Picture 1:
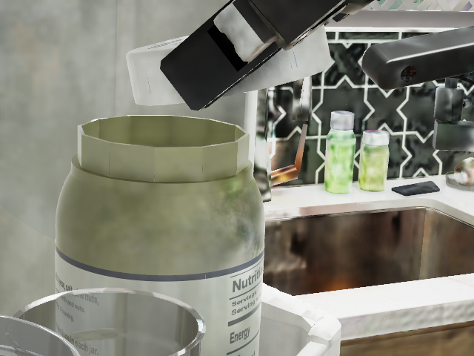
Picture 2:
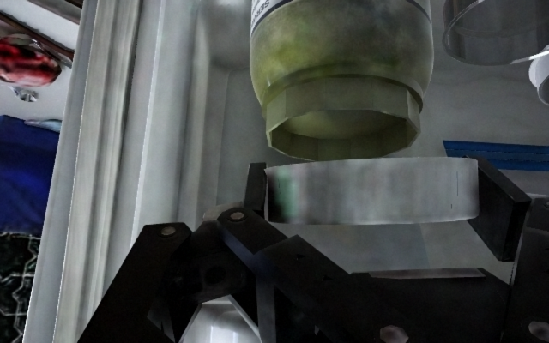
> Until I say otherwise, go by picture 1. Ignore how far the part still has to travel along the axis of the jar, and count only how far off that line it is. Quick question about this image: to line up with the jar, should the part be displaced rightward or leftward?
It should be displaced leftward.
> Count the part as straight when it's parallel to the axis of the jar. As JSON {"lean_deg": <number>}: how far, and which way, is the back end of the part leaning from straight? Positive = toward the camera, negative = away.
{"lean_deg": -2}
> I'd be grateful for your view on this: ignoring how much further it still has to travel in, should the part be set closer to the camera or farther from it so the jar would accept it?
farther
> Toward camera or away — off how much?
14.4 mm toward the camera.
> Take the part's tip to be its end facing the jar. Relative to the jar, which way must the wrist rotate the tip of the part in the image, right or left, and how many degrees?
Left, 13 degrees
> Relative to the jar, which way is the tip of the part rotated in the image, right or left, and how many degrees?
Right, 13 degrees
